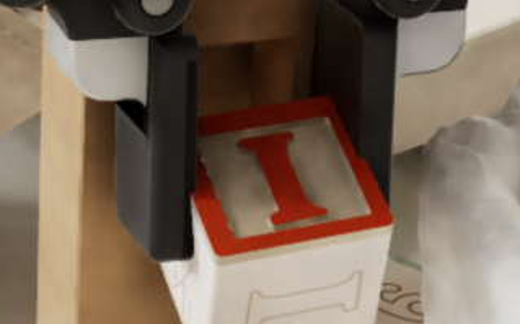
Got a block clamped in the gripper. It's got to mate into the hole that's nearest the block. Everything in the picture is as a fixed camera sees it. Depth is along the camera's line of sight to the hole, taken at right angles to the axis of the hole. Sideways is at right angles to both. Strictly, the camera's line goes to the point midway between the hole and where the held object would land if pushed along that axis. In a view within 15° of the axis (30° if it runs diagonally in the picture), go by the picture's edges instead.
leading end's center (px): [242, 172]
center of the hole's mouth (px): [206, 129]
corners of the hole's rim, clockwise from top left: [124, 53], [296, 36], [283, 199], [118, 221]
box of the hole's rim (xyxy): [118, 36, 296, 221]
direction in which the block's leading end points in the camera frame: [-0.34, -0.71, 0.61]
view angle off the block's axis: 50°
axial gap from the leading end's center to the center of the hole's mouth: 7 mm
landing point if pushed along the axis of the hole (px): [228, 154]
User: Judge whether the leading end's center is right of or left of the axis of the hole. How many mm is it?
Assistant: 0 mm
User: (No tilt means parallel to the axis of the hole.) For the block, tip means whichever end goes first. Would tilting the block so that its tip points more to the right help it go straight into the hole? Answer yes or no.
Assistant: no
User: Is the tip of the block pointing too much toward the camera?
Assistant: Yes
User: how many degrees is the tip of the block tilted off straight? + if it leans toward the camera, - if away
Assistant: +14°
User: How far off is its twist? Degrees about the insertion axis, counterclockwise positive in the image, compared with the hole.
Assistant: +6
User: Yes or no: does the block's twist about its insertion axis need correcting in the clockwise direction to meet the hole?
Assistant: Yes
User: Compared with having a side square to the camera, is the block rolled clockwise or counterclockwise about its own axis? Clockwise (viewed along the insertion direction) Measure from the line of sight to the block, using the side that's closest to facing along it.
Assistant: clockwise
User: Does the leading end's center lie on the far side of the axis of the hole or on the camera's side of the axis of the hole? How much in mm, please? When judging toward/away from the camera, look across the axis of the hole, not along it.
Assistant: far side, 7 mm
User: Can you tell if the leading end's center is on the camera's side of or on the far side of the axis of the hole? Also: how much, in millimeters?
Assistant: far side, 7 mm
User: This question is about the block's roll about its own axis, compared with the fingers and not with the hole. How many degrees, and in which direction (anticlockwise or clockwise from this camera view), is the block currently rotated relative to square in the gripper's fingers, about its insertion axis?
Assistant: 5°, anticlockwise
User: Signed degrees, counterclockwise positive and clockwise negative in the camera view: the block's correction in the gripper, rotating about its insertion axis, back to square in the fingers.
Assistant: -5°
